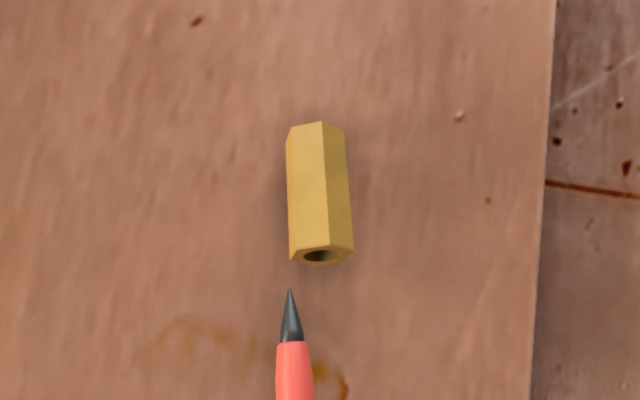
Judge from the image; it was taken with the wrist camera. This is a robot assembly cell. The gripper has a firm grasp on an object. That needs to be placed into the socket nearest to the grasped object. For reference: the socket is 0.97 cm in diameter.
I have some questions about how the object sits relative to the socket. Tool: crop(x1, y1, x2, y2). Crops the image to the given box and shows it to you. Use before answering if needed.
crop(190, 160, 430, 400)
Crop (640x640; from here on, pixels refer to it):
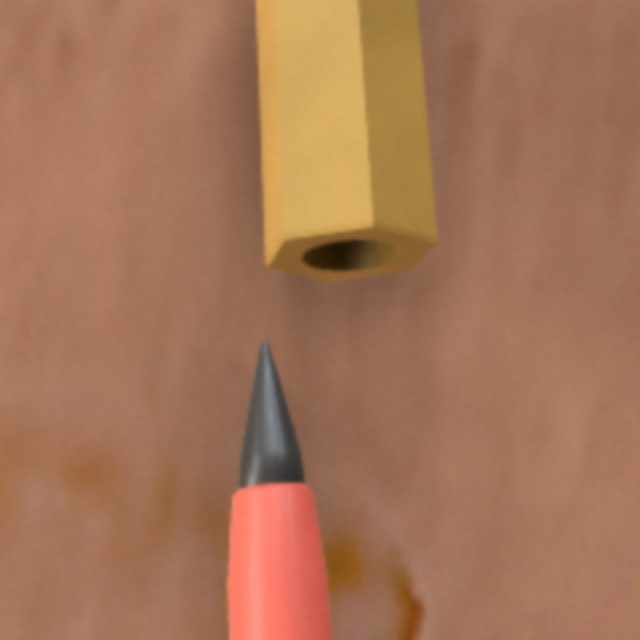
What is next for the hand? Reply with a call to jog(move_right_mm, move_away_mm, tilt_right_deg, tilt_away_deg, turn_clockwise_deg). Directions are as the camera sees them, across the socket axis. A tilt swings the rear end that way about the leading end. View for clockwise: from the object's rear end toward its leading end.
jog(8.7, 4.0, -1, 0, 0)
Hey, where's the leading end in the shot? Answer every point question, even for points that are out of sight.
(264, 342)
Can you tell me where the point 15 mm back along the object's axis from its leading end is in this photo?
(273, 505)
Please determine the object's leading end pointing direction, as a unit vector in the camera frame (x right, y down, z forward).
[-0.08, -0.92, 0.39]
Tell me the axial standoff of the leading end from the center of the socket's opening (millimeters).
9.4
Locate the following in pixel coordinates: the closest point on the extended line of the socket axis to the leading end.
(356, 348)
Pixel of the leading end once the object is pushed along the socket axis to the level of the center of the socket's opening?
(261, 247)
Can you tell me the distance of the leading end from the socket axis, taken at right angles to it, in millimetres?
9.6
